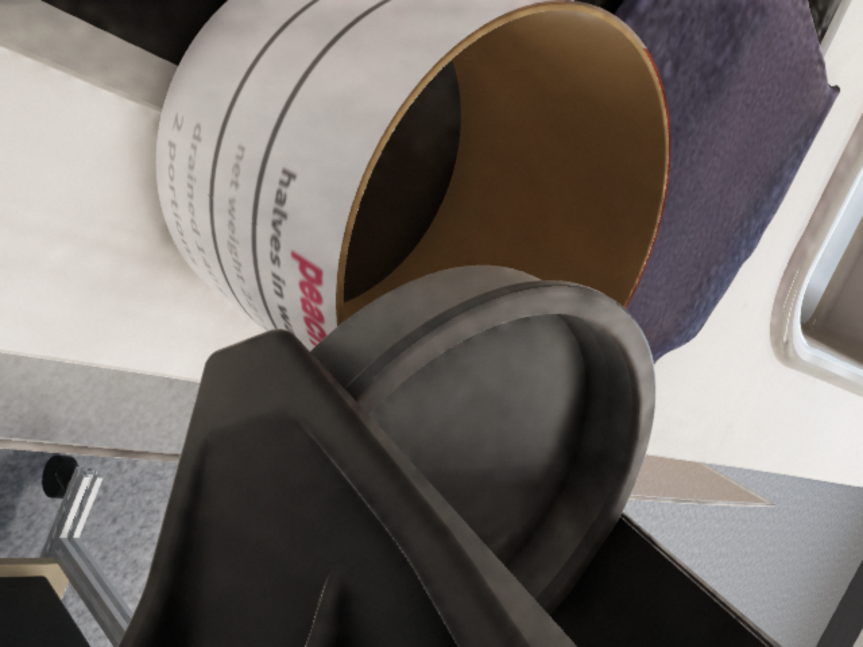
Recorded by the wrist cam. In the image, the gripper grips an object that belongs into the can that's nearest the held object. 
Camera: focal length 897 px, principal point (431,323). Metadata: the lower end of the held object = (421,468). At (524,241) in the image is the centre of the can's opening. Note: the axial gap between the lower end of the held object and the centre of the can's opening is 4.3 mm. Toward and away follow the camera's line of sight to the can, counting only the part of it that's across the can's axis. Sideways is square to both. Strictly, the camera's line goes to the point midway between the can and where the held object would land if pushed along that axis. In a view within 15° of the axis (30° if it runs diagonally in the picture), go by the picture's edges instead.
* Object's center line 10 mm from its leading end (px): (467,510)
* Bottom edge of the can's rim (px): (409,433)
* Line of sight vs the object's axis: 53°
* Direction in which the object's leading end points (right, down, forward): [-0.60, -0.43, 0.67]
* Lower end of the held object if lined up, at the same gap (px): (547,252)
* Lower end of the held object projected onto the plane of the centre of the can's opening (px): (401,453)
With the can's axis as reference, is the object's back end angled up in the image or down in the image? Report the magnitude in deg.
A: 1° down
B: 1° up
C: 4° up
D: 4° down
D
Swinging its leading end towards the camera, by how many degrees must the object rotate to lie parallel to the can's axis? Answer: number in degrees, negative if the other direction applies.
+2
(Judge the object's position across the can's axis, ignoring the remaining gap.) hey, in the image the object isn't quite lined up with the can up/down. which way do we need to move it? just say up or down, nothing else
up
